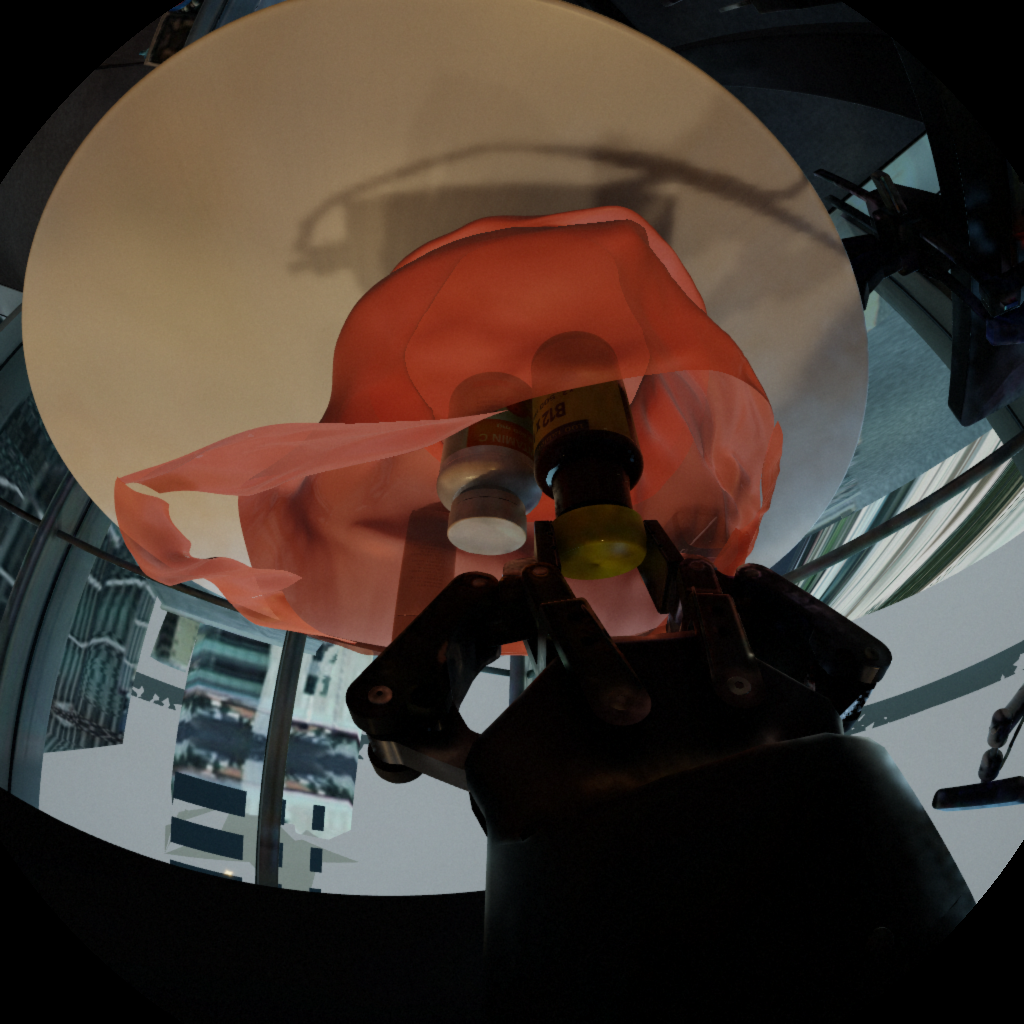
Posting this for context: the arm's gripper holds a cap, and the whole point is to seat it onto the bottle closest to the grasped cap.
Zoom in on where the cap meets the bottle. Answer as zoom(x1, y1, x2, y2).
zoom(520, 430, 690, 600)
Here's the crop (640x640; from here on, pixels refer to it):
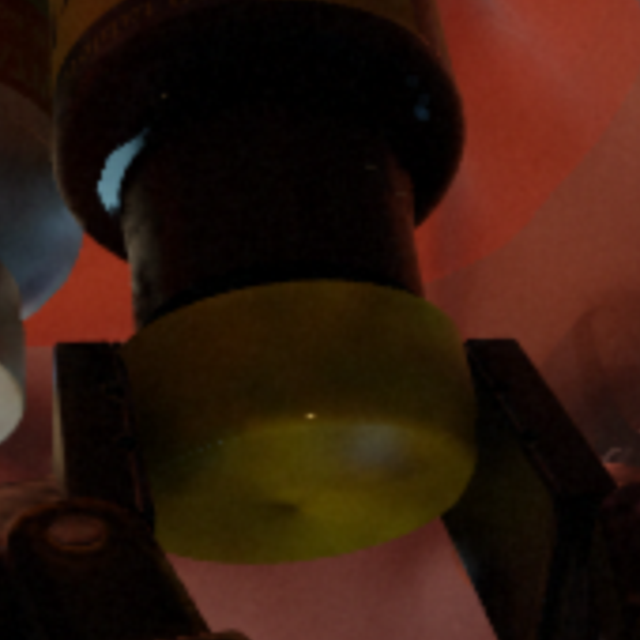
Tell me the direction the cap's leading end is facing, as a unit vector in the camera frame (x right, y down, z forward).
[-0.02, -0.86, 0.51]
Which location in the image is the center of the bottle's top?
[282, 345]
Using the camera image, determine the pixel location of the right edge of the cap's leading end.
[463, 352]
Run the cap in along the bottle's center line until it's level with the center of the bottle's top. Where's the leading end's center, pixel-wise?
[279, 345]
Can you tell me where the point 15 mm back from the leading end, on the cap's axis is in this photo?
[298, 504]
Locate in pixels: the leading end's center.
[282, 377]
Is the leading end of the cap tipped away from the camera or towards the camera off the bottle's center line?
Towards
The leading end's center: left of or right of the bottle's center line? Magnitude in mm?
Left, 0.4 mm
